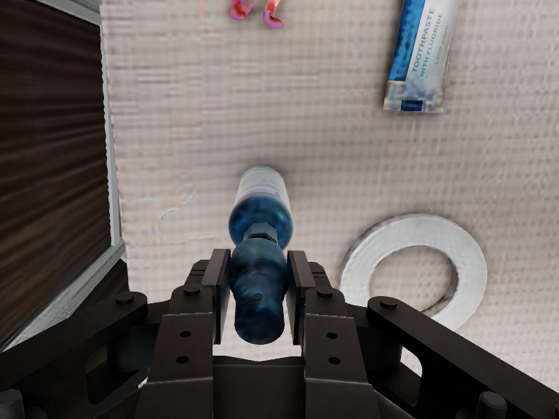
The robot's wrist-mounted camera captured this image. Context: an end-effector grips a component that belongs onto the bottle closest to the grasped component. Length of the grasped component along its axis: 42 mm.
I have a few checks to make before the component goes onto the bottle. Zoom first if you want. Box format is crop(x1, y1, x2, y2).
crop(170, 170, 370, 370)
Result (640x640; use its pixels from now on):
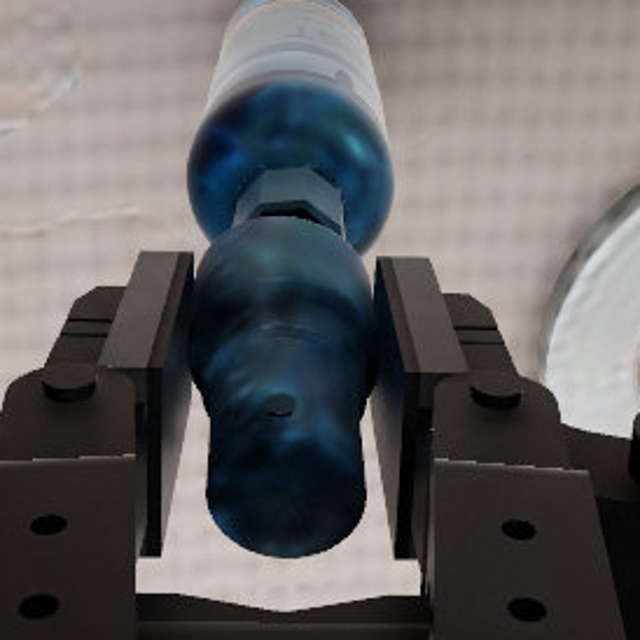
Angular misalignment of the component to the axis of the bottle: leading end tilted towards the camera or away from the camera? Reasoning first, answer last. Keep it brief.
If it were straight, the component would be seen about 24° from end-on
It's seen about 32° from end-on
Its back end leans 32 - 24 = 8° away from the camera, so its leading end points towards the camera
=> towards
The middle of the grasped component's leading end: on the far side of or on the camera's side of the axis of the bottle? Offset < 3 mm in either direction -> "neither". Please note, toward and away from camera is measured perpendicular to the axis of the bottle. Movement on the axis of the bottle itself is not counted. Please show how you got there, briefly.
Leading end at (283, 289), bottle at (288, 254)
Gap along the axis ≈ 23.3 mm
Pushed straight on, it lands at (286, 227)
Its miss has a component of 26.9 px towards the camera
Scale that way ≈ 5.89 px/mm
Offset = 26.9 / 5.89 = 4.6 mm
=> camera's side
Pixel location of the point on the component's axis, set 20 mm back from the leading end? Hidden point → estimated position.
(280, 376)
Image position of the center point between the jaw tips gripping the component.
(283, 343)
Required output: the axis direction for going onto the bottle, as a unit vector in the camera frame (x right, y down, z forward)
[-0.03, -0.29, 0.96]
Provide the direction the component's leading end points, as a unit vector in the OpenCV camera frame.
[-0.03, -0.41, 0.91]
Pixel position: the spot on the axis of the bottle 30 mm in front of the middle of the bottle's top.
(283, 341)
